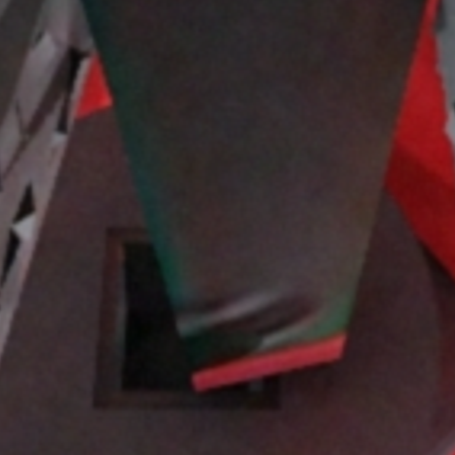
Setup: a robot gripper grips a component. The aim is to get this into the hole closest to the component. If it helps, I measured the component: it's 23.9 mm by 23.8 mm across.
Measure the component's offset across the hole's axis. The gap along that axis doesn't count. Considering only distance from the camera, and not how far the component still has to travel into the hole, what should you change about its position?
Move it closer to the camera
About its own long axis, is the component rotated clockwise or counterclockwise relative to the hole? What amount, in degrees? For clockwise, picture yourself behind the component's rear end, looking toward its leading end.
Counterclockwise, 11.3°
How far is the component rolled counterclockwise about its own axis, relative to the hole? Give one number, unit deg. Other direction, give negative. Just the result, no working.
11.3
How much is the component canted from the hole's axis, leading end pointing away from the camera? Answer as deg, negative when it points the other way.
5.9
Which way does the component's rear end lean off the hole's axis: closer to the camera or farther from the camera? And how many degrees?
Closer, 5.9°
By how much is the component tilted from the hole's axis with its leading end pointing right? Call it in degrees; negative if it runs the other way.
3.9
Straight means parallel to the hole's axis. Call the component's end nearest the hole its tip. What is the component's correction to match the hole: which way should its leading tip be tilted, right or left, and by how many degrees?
Left, 3.9 degrees
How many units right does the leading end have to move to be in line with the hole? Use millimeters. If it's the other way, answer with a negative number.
-10.6
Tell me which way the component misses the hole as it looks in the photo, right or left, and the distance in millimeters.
Right, 10.6 millimeters
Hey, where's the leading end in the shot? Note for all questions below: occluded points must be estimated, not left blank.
(253, 299)
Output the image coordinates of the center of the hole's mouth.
(189, 313)
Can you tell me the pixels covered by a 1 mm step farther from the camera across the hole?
5.9
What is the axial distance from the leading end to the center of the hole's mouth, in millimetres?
7.1 mm
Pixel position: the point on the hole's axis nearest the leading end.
(190, 298)
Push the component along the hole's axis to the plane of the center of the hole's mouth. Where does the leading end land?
(250, 314)
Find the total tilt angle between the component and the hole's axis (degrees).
7.1°
